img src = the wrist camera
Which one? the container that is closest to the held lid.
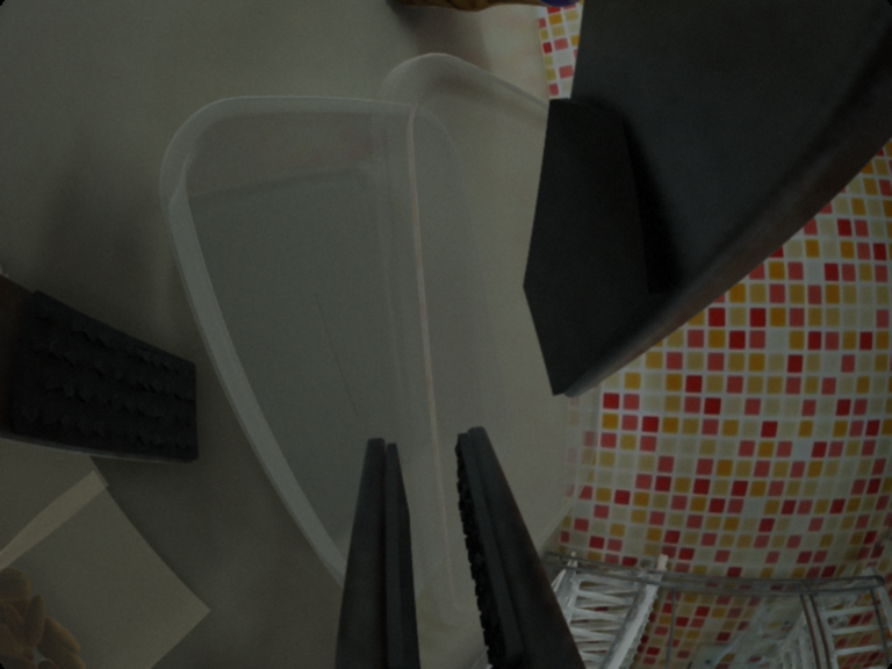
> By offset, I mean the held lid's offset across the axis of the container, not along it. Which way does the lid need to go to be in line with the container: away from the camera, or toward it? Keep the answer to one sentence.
It needs to go toward the camera.
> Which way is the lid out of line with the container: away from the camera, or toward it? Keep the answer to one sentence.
It is out of line away from the camera.
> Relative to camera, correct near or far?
Near
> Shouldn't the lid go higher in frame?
No
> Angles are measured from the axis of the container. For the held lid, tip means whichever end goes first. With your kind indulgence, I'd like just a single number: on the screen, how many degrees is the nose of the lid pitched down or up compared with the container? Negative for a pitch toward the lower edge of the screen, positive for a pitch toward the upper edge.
+7°
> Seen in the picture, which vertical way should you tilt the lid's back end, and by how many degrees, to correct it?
Up, 7°
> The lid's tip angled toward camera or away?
away
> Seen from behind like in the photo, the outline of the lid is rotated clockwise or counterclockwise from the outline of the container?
clockwise
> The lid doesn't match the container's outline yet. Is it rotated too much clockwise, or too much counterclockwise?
It's rotated too much clockwise.
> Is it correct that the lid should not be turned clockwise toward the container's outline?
Yes
